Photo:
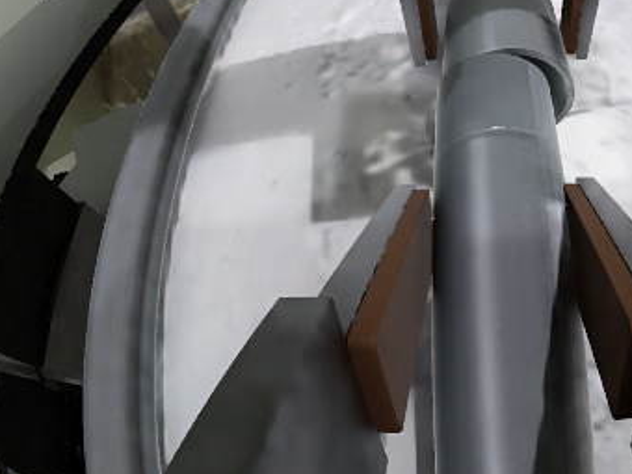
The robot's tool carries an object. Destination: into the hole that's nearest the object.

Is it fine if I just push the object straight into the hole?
Not yet. Move the object 4 mm right and 3 mm farther from the camera. Then guide it straight in.
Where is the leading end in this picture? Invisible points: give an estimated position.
(493, 95)
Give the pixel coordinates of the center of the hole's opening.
(508, 99)
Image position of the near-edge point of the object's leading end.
(488, 52)
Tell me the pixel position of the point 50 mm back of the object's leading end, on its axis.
(500, 298)
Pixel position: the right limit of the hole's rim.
(567, 94)
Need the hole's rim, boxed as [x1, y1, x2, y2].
[449, 53, 567, 135]
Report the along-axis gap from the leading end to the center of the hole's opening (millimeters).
1 mm
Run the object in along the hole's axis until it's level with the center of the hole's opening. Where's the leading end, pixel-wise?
(493, 91)
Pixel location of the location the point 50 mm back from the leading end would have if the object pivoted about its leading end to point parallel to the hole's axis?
(509, 295)
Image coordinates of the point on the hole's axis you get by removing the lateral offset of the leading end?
(508, 102)
